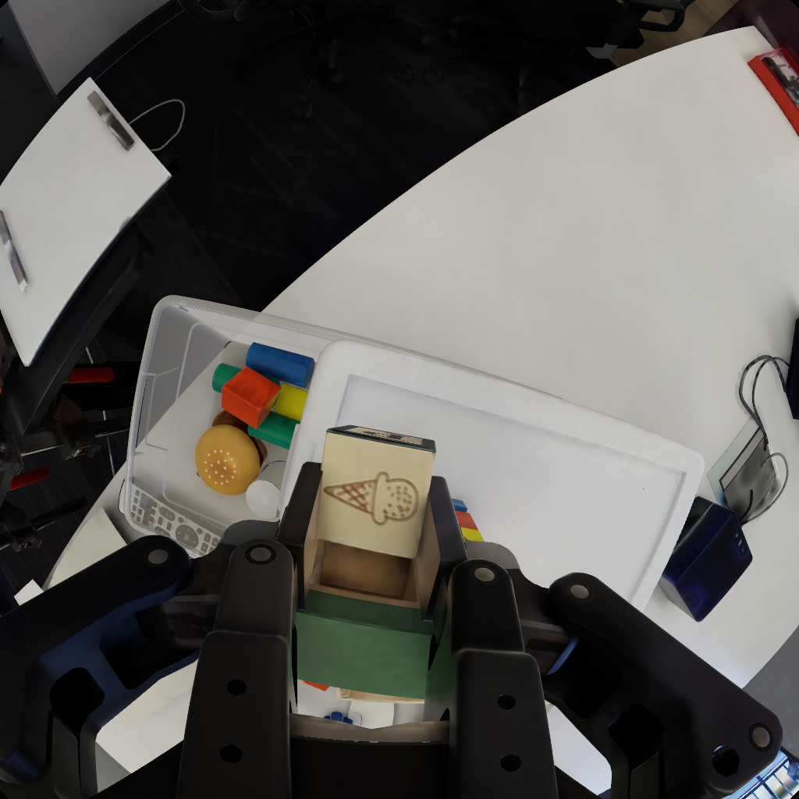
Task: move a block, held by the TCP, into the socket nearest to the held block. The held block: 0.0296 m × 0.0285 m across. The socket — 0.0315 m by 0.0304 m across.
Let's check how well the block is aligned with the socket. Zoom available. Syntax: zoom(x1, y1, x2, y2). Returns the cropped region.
zoom(260, 390, 540, 670)
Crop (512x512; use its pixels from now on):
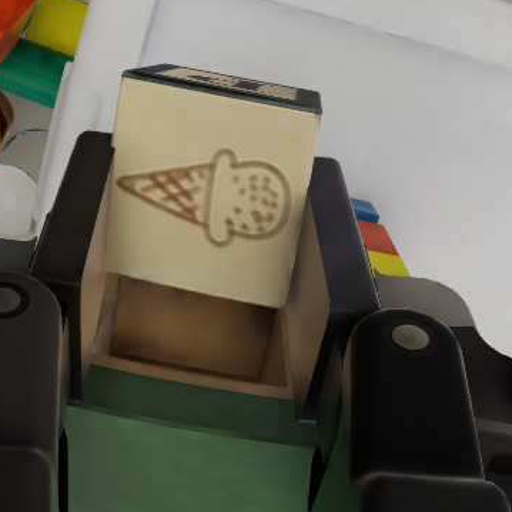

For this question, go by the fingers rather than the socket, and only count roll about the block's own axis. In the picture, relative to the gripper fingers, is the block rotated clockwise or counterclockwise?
It's rotated clockwise.

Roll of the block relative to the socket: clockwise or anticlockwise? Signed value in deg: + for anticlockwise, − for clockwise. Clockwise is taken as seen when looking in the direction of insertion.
-7

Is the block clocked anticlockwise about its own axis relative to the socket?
no

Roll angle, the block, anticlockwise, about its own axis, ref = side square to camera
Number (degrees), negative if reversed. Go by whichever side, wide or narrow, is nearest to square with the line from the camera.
-6

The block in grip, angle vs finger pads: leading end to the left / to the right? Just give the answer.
left

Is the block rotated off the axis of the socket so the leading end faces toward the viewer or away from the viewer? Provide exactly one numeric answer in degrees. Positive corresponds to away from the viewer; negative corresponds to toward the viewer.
-5

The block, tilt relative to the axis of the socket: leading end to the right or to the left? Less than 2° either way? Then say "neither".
neither

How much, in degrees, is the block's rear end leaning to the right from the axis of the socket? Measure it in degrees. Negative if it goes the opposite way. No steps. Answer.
-1
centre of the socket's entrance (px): [195, 326]
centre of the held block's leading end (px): [201, 262]
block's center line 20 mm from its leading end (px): [221, 148]
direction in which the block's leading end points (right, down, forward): [-0.18, 0.98, -0.01]
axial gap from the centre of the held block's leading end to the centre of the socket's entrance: 13 mm
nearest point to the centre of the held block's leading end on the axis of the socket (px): [207, 260]
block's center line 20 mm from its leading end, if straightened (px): [223, 151]
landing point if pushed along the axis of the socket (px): [188, 329]
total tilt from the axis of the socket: 5°
